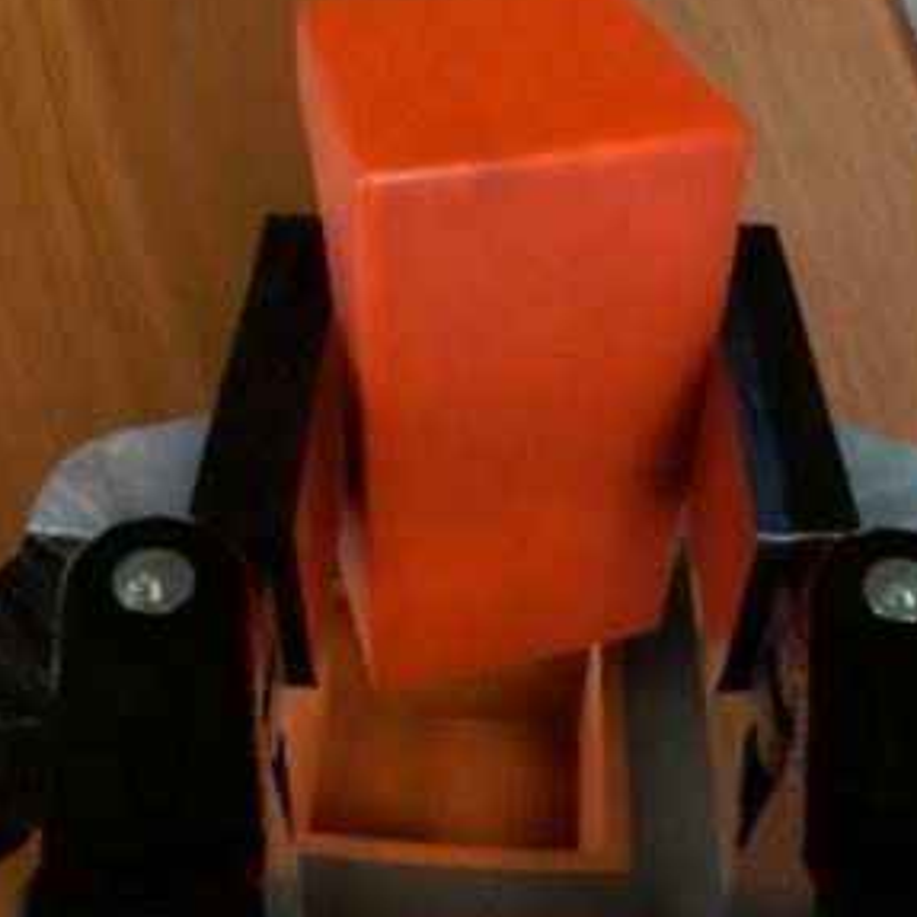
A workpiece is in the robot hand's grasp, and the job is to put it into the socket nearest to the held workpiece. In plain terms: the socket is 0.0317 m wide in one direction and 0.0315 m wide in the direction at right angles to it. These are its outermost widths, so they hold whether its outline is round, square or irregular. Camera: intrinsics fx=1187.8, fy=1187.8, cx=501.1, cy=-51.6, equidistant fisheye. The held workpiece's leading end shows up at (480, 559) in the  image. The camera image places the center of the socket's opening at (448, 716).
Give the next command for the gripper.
Roll the workpiece 19° clockwise, as seen from its tail end. Shift the workpiece 3 mm to the left and 14 mm nearer to the camera. Then push it straight in.
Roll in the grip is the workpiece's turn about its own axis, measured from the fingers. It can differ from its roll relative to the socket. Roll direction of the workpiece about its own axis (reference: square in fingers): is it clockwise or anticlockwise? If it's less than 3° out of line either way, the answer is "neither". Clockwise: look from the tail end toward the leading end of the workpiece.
Anticlockwise
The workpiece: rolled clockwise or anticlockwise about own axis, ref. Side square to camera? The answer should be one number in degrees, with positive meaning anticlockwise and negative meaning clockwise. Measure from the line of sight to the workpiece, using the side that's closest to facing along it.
18
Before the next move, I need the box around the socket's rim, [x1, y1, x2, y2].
[270, 591, 604, 852]
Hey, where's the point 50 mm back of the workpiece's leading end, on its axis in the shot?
(499, 164)
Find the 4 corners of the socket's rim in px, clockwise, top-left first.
(318, 591), (598, 610), (604, 852), (270, 827)
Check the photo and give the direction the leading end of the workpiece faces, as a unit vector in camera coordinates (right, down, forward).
[-0.04, 0.93, 0.36]
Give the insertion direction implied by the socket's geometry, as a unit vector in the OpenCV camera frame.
[-0.04, 0.94, 0.34]
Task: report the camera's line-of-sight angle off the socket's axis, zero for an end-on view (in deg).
33°
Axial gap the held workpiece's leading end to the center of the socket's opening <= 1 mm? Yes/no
No
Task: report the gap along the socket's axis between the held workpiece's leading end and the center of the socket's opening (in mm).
10 mm
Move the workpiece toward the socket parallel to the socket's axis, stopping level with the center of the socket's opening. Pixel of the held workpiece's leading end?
(477, 618)
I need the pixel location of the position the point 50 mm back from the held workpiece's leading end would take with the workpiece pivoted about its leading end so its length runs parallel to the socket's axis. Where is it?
(502, 157)
